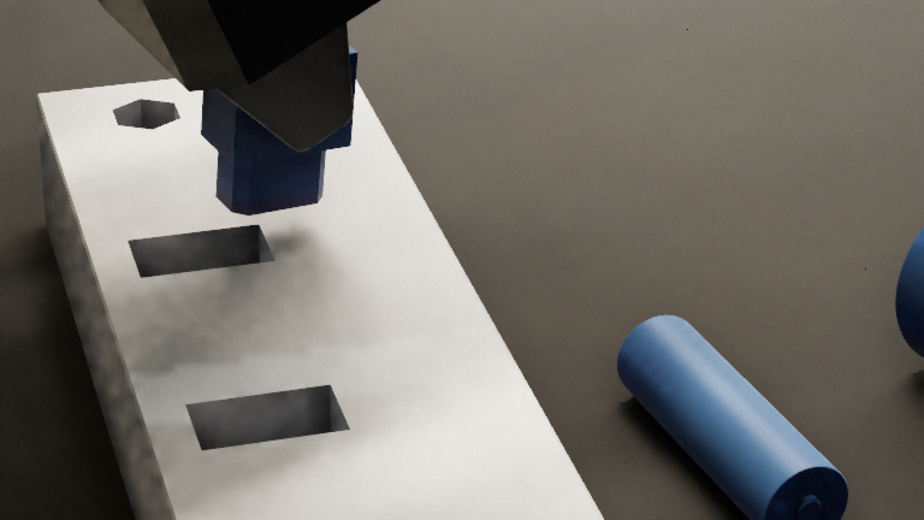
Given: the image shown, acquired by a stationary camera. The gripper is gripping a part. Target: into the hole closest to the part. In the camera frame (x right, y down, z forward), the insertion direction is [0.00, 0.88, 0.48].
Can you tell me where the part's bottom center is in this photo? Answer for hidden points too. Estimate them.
(272, 198)
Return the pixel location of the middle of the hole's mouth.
(200, 250)
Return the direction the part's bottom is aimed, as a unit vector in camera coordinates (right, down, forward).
[-0.09, 0.88, 0.47]
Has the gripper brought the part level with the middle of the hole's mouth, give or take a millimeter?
No
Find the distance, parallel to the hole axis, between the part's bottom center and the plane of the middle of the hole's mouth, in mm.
6.2 mm
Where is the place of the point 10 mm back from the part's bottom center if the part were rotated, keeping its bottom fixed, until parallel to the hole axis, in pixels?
(270, 143)
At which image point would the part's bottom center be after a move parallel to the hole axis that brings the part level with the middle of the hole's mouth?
(273, 232)
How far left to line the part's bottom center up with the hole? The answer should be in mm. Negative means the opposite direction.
11.7
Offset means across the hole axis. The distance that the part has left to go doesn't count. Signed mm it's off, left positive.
-11.7 mm
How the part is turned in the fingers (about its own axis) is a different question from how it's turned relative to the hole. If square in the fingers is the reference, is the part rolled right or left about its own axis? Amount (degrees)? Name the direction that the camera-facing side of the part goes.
1° right
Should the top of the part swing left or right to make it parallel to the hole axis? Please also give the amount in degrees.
5° left
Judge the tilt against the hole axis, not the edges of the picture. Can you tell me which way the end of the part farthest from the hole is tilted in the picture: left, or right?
Right
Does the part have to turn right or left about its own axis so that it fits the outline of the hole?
Left
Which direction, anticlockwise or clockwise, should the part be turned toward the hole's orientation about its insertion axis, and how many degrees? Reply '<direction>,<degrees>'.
clockwise,15
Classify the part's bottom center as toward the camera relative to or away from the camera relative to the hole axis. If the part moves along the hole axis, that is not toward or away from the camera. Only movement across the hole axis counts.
Away
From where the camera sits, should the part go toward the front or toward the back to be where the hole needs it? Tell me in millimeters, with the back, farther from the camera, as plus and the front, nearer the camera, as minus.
-5.0 mm
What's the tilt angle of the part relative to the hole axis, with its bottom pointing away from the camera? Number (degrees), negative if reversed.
0
